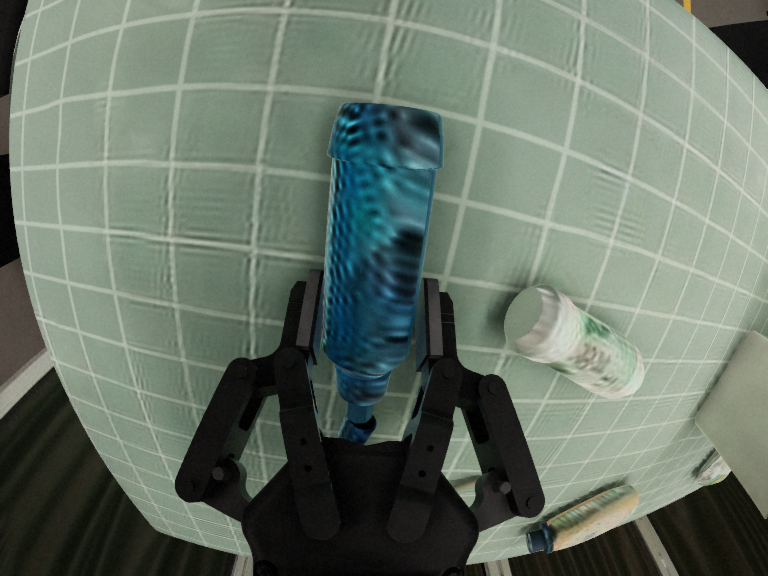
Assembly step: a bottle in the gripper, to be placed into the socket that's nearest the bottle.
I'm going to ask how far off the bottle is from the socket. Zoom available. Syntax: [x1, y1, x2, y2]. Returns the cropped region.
[310, 340, 410, 440]
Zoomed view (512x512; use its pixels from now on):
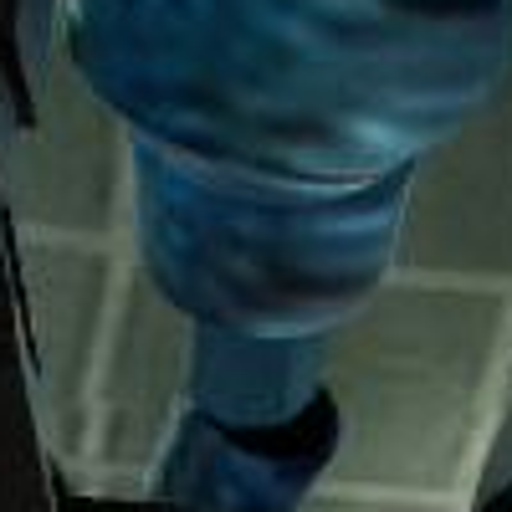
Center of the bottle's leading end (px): (250, 379)
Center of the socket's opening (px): (266, 402)
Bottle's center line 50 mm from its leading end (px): (285, 25)
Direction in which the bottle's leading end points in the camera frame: [-0.11, 0.88, 0.47]
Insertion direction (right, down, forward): [-0.37, 0.85, 0.36]
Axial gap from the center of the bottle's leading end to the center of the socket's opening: 3 mm
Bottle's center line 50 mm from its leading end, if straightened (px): (427, 28)
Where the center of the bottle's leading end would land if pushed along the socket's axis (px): (241, 397)
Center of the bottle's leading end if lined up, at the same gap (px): (275, 384)

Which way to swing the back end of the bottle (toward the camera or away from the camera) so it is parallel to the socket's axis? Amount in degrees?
Away, 9 degrees

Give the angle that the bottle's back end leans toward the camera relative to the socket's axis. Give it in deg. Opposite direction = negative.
9

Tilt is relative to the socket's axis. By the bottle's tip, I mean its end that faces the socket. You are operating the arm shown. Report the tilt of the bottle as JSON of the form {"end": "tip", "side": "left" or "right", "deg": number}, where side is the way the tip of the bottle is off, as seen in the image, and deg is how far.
{"end": "tip", "side": "right", "deg": 13}
